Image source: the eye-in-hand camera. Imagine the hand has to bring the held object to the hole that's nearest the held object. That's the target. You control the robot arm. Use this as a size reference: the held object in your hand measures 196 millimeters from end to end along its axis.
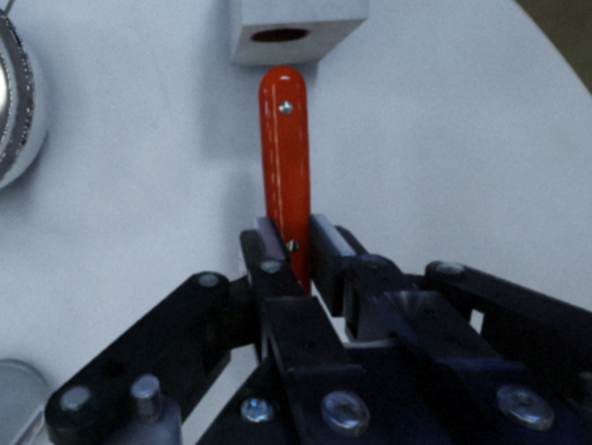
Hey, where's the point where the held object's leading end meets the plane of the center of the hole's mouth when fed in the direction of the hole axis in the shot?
(279, 33)
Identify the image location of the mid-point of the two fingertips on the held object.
(286, 238)
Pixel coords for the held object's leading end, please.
(280, 65)
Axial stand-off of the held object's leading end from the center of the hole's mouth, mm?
12.0 mm
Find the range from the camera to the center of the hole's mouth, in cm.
17.6 cm
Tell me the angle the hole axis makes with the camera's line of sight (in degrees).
74
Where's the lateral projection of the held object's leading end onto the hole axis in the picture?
(280, 67)
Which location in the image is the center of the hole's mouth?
(279, 35)
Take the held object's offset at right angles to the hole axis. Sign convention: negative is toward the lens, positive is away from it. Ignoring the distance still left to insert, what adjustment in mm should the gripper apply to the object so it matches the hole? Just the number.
3.0
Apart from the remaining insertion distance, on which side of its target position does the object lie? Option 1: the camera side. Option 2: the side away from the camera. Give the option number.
1
